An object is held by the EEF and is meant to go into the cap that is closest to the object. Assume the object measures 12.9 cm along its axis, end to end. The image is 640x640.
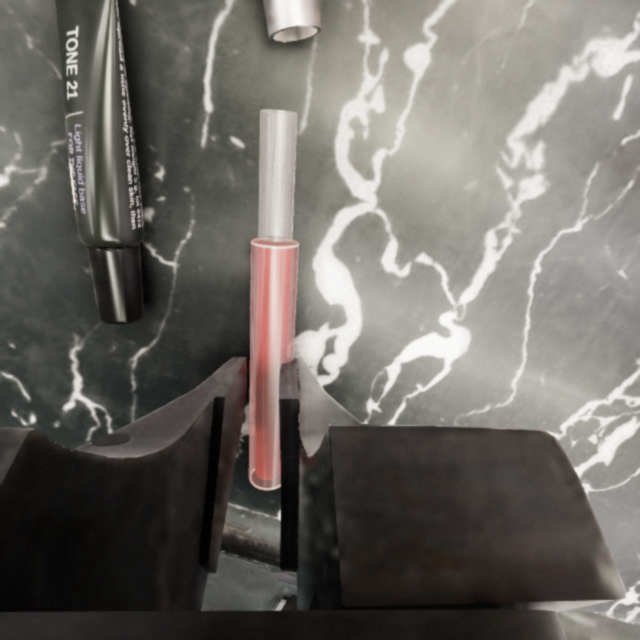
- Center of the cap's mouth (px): [295, 34]
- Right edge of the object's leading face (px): [297, 113]
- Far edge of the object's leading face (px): [279, 113]
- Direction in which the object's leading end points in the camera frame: [0.07, -0.93, -0.35]
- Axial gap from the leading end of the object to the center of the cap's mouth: 17.4 mm
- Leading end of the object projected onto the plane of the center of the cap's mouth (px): [267, 40]
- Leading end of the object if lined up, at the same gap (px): [305, 107]
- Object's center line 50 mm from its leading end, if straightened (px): [306, 280]
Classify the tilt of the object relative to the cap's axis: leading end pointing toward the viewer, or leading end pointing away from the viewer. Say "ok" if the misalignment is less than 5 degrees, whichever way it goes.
ok
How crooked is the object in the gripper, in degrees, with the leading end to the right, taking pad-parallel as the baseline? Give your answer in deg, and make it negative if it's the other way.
1
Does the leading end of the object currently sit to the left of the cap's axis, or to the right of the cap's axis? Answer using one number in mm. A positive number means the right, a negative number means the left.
-7.6
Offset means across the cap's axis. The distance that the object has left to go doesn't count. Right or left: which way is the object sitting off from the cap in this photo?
left
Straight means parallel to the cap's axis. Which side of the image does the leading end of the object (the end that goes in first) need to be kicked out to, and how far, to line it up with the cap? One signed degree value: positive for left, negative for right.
12°
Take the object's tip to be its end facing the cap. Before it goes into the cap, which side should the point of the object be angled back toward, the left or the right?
It should be angled back toward the left.
